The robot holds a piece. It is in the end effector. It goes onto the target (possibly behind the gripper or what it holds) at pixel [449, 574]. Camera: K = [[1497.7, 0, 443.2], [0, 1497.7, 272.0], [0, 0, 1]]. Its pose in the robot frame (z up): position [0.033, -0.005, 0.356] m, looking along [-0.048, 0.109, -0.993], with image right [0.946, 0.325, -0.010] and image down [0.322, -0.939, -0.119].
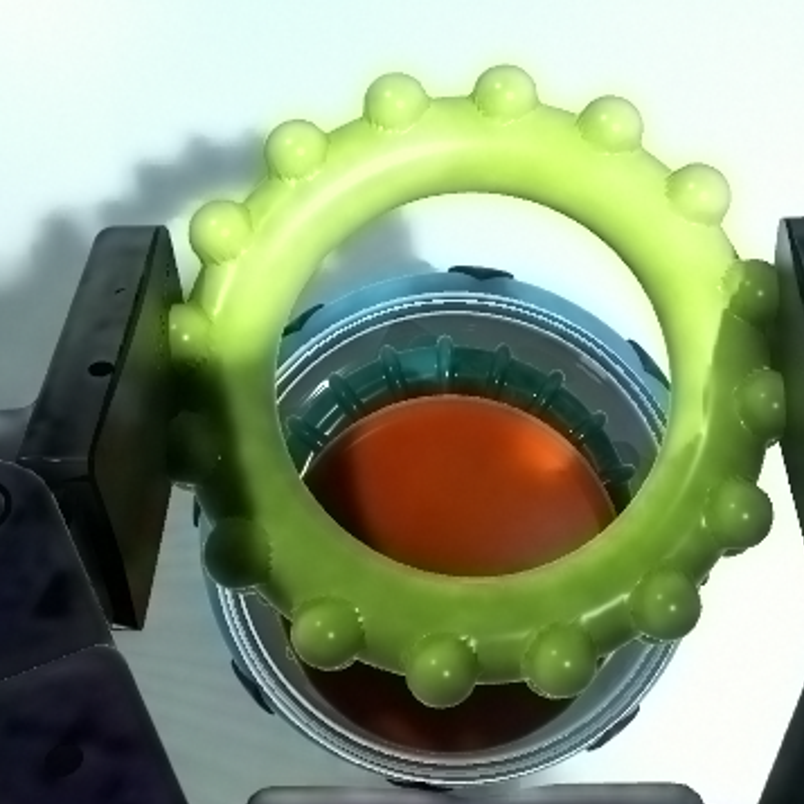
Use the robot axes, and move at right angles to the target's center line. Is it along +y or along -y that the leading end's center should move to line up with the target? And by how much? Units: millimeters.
20.1 mm -y

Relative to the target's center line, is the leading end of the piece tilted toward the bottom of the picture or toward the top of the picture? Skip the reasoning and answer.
down

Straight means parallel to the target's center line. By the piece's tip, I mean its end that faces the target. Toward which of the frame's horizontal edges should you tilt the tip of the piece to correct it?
Toward the top edge

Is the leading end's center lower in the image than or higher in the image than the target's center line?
higher

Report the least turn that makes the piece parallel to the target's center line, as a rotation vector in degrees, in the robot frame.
[7, 2, 0]

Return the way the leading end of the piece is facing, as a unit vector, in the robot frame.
[0.04, -0.12, -0.99]
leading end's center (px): (472, 390)
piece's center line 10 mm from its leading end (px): (474, 374)
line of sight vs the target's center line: 5°
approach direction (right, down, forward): [0.01, 0.12, 0.99]

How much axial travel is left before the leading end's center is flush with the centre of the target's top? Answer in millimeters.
Can't tell exactly from nearly end-on: about 0 to 9 mm. A look from the side would settle it.
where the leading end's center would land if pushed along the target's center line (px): (472, 392)
